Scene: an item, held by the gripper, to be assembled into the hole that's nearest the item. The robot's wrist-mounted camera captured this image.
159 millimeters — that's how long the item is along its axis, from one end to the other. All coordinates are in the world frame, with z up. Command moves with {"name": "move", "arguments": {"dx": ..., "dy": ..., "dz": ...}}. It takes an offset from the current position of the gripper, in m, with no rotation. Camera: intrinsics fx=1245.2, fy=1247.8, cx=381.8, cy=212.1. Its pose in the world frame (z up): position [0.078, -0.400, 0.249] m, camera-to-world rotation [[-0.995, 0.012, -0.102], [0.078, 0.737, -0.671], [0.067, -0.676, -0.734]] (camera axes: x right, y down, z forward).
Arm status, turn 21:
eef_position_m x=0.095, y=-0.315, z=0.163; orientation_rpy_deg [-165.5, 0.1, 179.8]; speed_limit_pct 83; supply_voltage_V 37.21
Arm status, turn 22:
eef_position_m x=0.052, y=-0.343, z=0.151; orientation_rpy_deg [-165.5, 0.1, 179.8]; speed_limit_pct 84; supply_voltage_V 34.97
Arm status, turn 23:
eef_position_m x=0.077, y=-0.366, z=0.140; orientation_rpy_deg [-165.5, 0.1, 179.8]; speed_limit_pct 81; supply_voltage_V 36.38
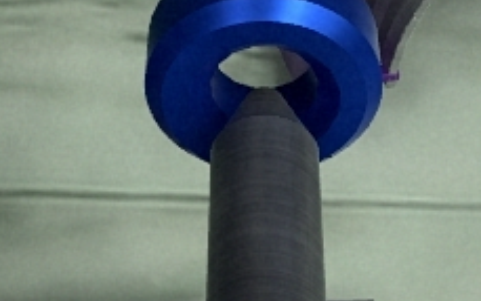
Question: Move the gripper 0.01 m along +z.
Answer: {"name": "move", "arguments": {"dx": 0.000, "dy": 0.000, "dz": 0.010}}
